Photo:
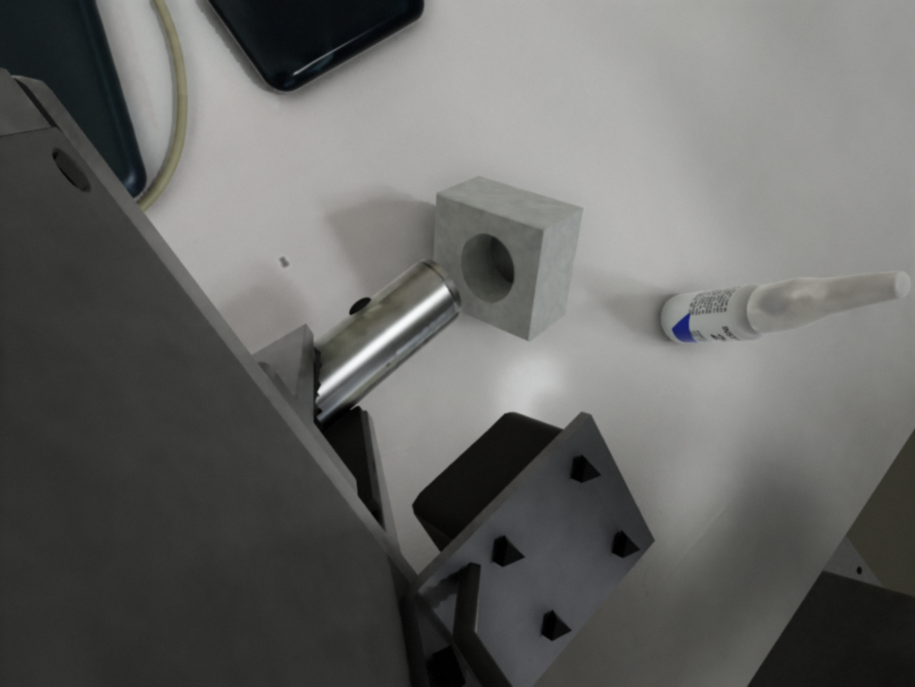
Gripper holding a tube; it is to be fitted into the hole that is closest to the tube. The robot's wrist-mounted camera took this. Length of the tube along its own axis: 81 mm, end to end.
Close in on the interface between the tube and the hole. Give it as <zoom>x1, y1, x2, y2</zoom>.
<zoom>180, 110, 510, 440</zoom>
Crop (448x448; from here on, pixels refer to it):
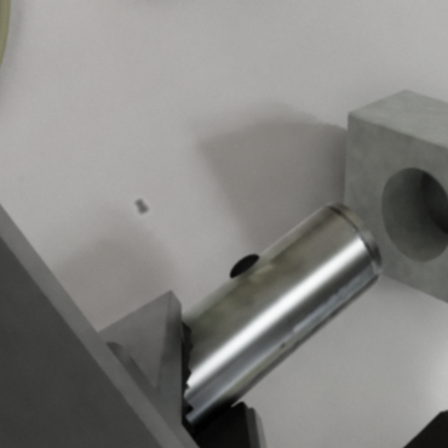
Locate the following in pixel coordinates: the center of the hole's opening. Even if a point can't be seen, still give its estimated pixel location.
(416,215)
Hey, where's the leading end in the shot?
(354,243)
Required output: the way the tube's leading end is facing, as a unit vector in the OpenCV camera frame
[0.72, -0.58, 0.38]
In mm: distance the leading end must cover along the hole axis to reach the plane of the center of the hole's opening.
23.7 mm
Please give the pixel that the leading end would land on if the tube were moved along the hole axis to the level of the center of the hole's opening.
(413,209)
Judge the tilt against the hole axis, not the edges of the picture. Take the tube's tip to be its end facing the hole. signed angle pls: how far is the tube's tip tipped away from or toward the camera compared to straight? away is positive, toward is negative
-21°
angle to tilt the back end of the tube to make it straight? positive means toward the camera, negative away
+21°
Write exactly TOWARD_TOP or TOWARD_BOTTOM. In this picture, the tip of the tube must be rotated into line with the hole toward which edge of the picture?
TOWARD_BOTTOM
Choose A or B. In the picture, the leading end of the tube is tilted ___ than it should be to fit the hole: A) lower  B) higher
B
